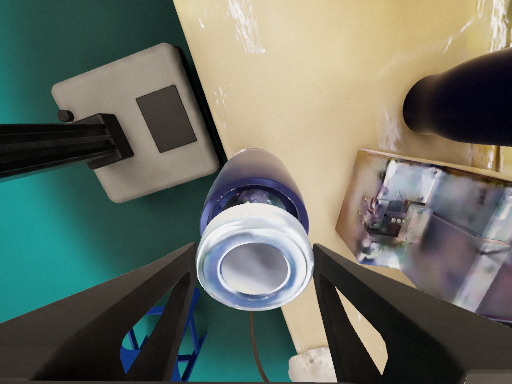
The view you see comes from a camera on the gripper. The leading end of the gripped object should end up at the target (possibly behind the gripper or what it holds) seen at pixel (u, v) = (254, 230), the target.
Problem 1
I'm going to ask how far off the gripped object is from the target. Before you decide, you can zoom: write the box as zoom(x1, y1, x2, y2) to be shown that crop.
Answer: zoom(140, 110, 350, 320)
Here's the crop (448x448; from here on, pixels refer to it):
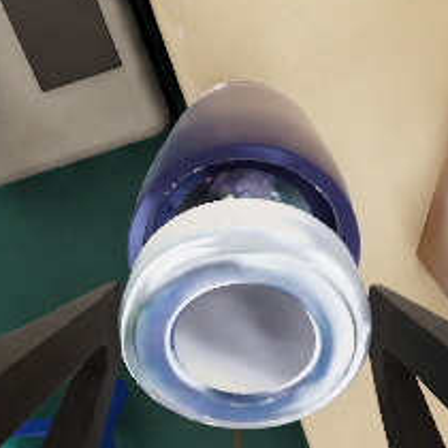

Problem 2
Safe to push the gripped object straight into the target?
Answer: No. Swing the gripped object's rear end 6.2 degrees toward the viewer, pivoting on its leading end. Shift the gripped object 0.6 mm toward the viewer. Then slide it straight in.

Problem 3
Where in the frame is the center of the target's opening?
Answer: [244, 256]

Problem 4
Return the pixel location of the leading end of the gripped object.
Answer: [245, 301]

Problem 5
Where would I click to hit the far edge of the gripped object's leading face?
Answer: [245, 386]

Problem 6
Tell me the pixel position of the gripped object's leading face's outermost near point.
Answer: [245, 198]

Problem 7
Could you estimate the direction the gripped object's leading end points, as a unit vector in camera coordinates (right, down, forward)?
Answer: [0.00, -0.40, 0.92]

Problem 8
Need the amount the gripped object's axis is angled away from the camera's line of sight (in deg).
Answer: 38.7 degrees

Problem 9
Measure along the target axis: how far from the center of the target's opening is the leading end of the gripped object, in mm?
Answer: 24.0 mm

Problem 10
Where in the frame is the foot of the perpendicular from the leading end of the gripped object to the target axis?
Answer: [244, 299]

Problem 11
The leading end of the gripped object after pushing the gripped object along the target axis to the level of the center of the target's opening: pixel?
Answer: [245, 258]

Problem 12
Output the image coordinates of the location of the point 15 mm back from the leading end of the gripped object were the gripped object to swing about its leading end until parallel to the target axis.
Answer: [245, 338]
